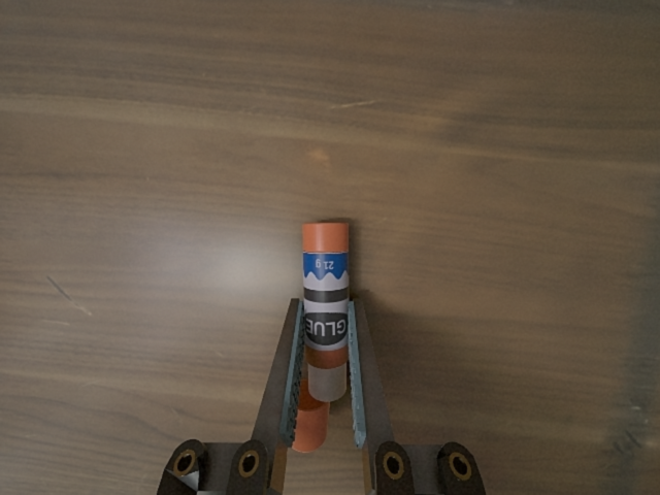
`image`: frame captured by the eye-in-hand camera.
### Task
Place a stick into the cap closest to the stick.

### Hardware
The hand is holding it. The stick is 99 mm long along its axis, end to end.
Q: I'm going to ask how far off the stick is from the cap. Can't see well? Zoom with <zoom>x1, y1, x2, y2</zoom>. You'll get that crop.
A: <zoom>250, 270, 440, 460</zoom>
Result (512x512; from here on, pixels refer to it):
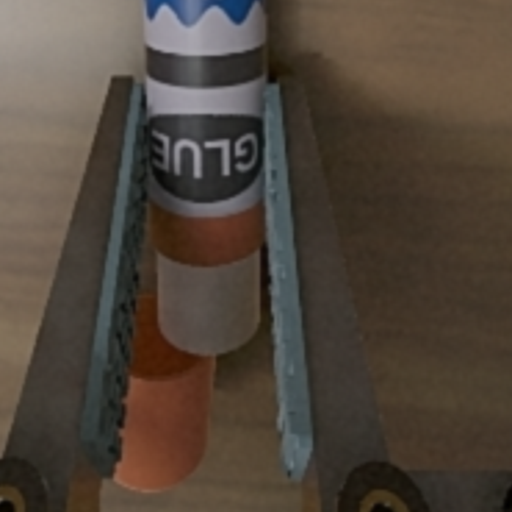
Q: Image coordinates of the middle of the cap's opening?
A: (159, 332)
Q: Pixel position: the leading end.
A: (208, 315)
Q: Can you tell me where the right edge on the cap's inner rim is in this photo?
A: (211, 336)
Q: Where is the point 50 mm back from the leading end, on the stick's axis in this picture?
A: (206, 98)
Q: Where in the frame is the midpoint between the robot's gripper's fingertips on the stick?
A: (206, 120)
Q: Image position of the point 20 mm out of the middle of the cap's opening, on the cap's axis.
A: (165, 246)
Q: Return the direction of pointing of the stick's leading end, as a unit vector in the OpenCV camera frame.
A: [0.01, 1.00, 0.08]
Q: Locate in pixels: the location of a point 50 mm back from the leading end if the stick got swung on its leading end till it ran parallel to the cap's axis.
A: (225, 98)
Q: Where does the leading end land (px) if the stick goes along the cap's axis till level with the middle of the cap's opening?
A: (207, 329)
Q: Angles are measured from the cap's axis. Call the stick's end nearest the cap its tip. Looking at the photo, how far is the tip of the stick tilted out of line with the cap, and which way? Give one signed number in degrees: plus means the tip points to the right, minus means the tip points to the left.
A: 5°
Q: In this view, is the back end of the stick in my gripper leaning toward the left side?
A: Yes
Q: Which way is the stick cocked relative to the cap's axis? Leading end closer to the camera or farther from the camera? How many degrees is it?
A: farther, 1 degree
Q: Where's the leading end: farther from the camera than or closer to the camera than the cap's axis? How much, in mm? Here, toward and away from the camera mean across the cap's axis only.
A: farther, 2 mm
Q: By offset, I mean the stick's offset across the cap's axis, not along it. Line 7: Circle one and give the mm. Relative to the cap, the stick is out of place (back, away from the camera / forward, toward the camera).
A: Back, away from the camera, 2 mm
